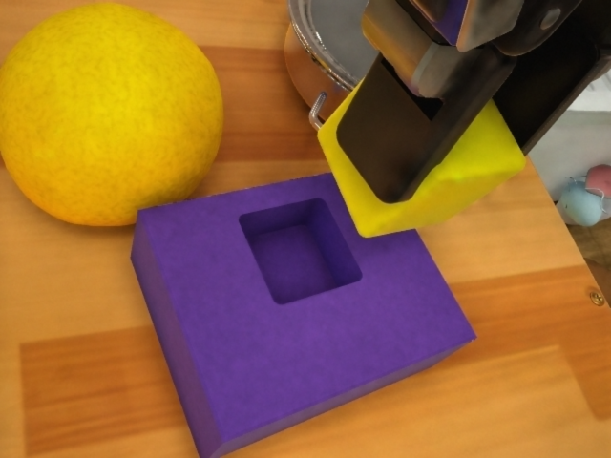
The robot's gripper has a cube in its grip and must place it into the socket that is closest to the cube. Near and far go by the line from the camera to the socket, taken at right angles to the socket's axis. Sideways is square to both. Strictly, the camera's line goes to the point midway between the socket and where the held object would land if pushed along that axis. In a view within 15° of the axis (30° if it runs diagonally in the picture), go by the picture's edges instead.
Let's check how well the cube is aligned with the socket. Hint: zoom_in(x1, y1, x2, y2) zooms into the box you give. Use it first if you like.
zoom_in(140, 80, 480, 420)
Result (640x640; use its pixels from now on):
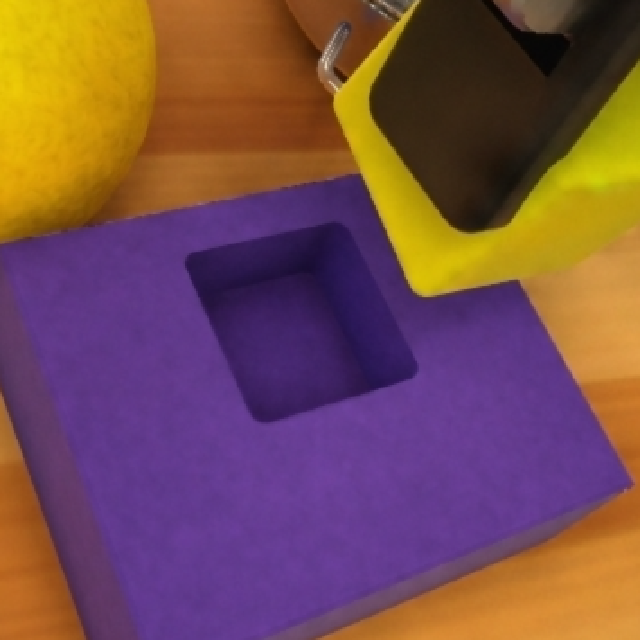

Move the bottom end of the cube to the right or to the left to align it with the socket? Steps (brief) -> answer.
Bottom at (451, 188), socket at (302, 315)
Gap along the axis ≈ 38.8 mm
Pushed straight in, it lands at (348, 328)
Its miss has a component of 44.9 px to the right
Scale that way ≈ 6.31 px/mm
Offset = 44.9 / 6.31 = 7.1 mm
So: Left

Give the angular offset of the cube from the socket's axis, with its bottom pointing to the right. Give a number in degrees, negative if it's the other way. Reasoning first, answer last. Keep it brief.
Bottom at (451, 188)
10 mm back along its center line: (497, 148)
If it were straight, that would be at (485, 142)
The difference has a component of 13.5 px to the right
At about 8.1 px/mm, that's 13.5 / 8.1 = 1.7 mm
Its top leans asin(1.7 / 10) = 10° that way, so its bottom points to the left
So: -10

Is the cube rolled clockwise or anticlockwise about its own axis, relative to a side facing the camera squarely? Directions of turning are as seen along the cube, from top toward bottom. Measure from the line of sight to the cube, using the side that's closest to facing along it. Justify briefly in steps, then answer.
Across its bottom, its midline runs from (408, 95) to (495, 286)
Square to the camera, that would run from (378, 105) to (524, 271)
So it's rolled about 24° clockwise
So: Clockwise

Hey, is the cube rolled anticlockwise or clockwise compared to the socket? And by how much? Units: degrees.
0°

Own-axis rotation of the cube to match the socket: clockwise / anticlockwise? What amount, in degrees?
0°
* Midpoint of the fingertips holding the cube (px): (534, 159)
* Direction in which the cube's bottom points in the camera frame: [-0.47, 0.44, 0.77]
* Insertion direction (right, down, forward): [-0.32, 0.51, 0.80]
